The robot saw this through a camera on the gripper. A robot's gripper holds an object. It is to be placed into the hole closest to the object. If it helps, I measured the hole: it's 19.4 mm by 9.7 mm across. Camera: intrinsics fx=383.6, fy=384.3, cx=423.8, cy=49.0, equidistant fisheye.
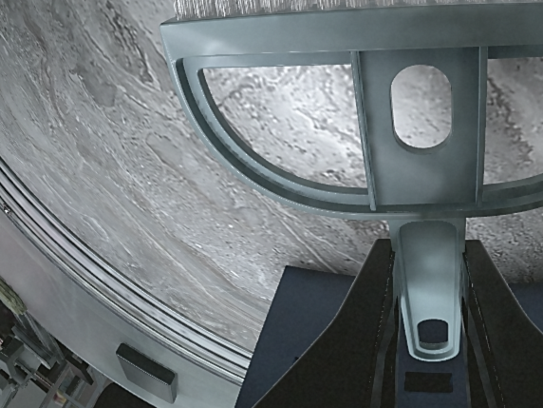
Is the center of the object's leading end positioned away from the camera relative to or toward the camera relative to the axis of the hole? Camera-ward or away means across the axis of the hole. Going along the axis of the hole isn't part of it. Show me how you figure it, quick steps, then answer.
Leading end at (434, 353), hole at (428, 382)
Gap along the axis ≈ 25.6 mm
Pushed straight in, it lands at (429, 378)
Its miss has a component of 3.7 px away from the camera
Scale that way ≈ 2.03 px/mm
Offset = 3.7 / 2.03 = 1.8 mm
Final answer: Away

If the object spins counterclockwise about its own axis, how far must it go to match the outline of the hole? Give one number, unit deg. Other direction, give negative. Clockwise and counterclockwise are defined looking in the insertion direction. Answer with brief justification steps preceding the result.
Across its leading end, its midline runs from (421, 353) to (448, 352)
Matched to the hole, that would run from (421, 353) to (448, 353)
So it's rolled about 1° counterclockwise
Final answer: -1

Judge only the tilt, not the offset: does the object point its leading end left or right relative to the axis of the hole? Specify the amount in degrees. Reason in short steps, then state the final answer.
Leading end at (434, 353)
50 mm back along its center line: (428, 277)
If it were straight, that would be at (451, 273)
The difference has a component of 22.2 px left
At about 3.7 px/mm, that's 22.2 / 3.7 = 6.0 mm
Its back end leans asin(6.0 / 50) = 7° that way, so its leading end points right
Final answer: Right, 7°
